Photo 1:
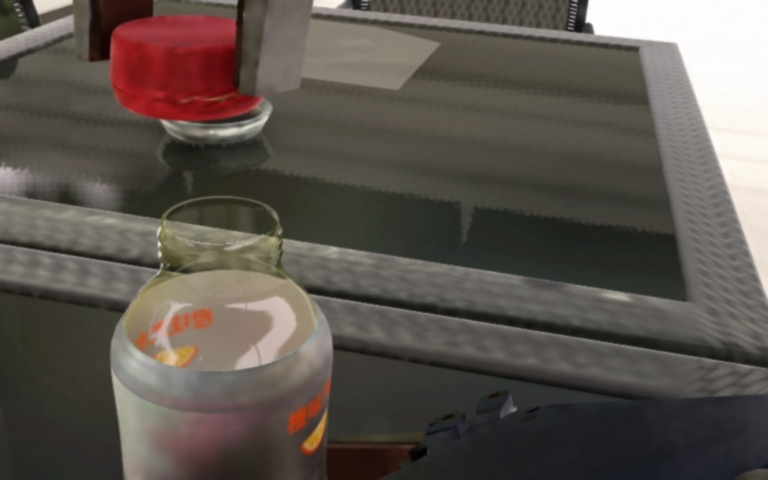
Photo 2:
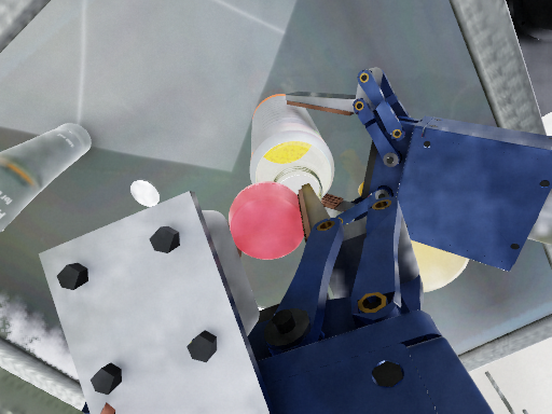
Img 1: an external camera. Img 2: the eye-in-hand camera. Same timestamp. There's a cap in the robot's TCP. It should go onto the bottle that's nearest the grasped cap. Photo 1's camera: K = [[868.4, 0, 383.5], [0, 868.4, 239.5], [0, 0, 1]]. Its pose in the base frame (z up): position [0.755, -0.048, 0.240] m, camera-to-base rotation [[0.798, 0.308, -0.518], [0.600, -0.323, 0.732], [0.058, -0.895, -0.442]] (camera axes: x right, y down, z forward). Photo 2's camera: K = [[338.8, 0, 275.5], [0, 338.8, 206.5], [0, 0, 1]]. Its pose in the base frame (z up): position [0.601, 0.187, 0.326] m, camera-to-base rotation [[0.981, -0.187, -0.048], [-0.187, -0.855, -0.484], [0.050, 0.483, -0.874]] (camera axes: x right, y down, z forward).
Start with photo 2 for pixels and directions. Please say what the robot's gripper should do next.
Move the cap 18.6 mm right and 7.0 mm farther from the camera. Then guide it straight on.
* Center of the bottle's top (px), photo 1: [220, 219]
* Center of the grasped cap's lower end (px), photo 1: [191, 99]
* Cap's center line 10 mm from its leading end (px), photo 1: [189, 61]
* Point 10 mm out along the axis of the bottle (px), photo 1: [219, 183]
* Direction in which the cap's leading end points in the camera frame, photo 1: [-0.06, 0.89, 0.45]
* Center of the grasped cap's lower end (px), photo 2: [267, 212]
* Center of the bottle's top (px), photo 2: [298, 196]
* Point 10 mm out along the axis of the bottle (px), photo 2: [299, 204]
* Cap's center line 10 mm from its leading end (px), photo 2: [267, 222]
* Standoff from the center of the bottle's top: 25.8 mm
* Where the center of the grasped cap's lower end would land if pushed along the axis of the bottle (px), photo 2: [265, 190]
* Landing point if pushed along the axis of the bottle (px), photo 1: [195, 190]
